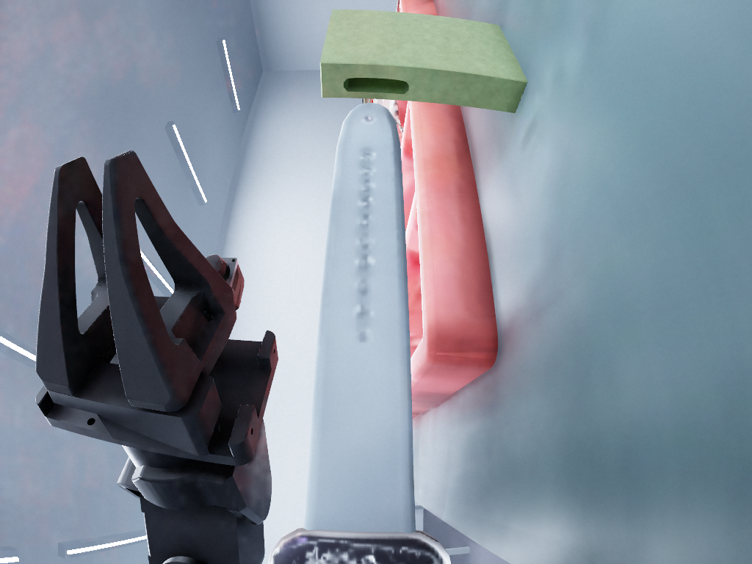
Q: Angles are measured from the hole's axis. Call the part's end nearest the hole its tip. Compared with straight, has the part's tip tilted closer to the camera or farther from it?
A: Farther from the camera.
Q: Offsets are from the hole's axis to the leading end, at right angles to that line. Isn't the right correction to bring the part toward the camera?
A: Yes
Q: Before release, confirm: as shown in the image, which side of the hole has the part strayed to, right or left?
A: Left
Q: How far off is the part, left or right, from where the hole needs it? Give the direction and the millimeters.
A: 2.3 mm left
